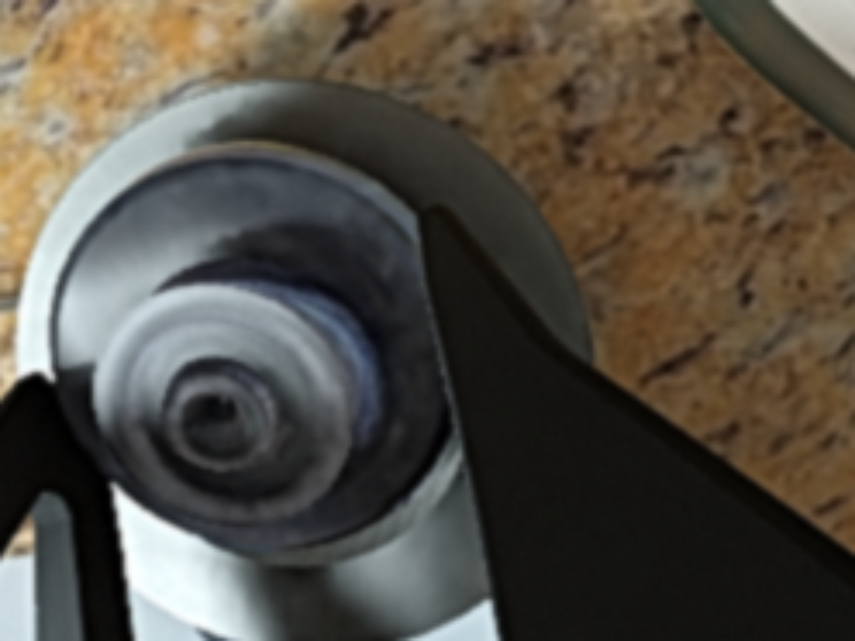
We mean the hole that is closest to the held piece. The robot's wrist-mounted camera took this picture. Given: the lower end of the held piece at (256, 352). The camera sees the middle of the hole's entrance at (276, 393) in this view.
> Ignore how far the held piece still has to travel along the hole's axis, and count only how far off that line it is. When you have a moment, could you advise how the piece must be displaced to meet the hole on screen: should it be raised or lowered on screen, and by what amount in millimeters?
Lowered, 7 mm
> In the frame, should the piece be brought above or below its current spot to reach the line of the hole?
Below
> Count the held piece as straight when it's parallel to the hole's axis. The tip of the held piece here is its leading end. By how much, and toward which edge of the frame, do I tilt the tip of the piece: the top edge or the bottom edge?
8° toward the bottom edge
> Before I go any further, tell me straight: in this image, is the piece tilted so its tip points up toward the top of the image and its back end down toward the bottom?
Yes
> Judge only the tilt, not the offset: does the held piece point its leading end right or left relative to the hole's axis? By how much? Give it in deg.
left, 4 deg
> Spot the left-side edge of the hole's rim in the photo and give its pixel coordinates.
(102, 375)
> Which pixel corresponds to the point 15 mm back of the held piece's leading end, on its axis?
(223, 405)
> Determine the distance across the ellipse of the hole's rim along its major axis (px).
383 px
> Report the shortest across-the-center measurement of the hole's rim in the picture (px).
356 px
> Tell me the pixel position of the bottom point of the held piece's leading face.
(261, 528)
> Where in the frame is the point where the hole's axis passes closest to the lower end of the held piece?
(258, 410)
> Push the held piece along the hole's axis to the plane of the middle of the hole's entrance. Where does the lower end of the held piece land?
(274, 339)
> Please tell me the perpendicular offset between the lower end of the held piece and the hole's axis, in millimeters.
7 mm
